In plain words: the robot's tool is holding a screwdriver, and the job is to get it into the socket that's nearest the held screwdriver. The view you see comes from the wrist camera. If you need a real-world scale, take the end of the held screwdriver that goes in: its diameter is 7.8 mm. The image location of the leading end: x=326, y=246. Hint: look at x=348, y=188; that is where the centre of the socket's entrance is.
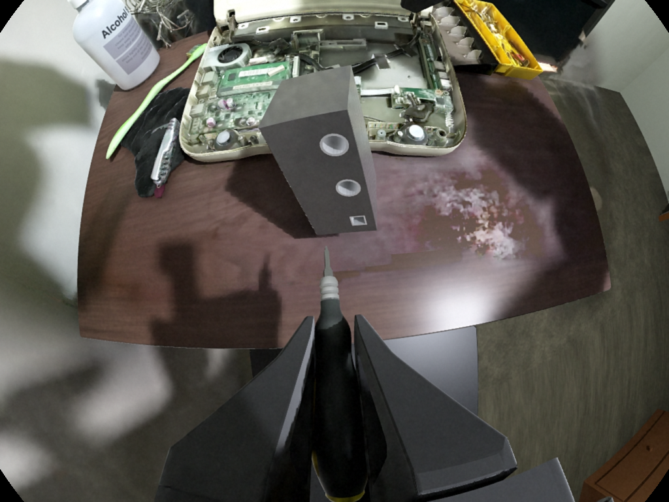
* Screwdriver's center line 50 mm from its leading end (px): x=334, y=362
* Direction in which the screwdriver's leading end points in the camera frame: [-0.07, -0.91, 0.41]
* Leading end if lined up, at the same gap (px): x=344, y=246
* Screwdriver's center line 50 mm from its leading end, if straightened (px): x=314, y=361
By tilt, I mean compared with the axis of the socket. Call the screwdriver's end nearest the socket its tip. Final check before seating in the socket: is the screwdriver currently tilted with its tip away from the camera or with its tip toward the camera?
It is tilted with its tip 5° toward the camera.
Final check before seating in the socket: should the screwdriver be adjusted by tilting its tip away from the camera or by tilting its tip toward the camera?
It should be adjusted by tilting its tip 5° away from the camera.
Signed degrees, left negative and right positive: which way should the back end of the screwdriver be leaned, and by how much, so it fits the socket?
-9°
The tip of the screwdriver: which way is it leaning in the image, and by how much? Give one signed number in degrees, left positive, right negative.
9°
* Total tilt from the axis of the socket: 10°
